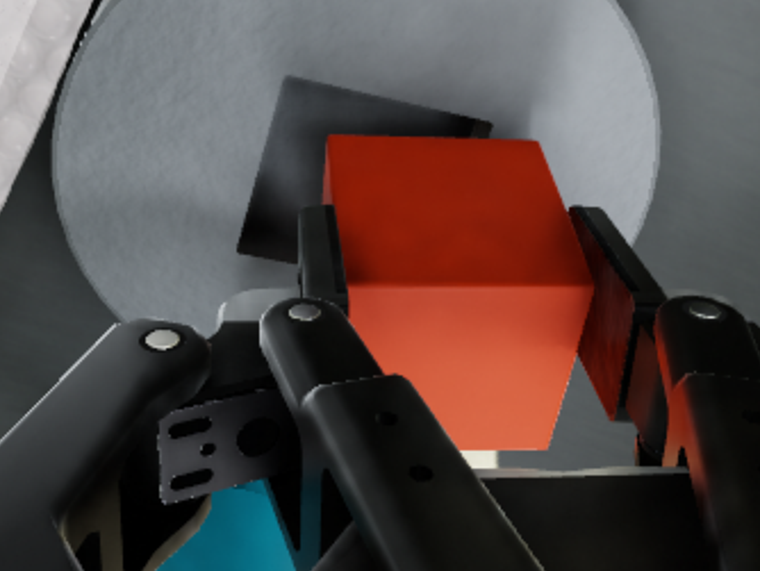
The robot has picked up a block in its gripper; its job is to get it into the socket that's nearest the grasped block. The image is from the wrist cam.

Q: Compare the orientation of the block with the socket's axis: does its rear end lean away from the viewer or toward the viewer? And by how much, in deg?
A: Away, 6°
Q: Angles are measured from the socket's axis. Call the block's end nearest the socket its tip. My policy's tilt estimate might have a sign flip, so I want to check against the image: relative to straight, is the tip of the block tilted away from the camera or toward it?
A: The tip is tilted toward the camera.
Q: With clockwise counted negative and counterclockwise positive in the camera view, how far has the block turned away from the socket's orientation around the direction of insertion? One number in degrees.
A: +12°
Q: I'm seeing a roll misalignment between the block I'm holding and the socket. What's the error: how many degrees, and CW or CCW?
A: 12° CCW
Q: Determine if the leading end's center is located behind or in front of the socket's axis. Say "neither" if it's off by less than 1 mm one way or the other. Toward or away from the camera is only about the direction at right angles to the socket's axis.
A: Behind
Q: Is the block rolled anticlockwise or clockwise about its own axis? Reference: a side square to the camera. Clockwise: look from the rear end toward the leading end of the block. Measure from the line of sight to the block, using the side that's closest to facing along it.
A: Clockwise
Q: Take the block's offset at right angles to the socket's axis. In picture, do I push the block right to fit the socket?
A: No
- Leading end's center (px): (421,218)
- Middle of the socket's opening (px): (360,189)
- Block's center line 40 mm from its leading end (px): (449,359)
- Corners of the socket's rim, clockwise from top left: (284,74), (494,122), (426,289), (235,252)
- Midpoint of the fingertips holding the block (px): (446,250)
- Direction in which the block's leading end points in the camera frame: [-0.06, -0.57, 0.82]
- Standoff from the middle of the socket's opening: 4.6 mm
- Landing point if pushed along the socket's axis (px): (418,206)
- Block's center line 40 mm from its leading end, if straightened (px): (450,343)
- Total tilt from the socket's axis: 6°
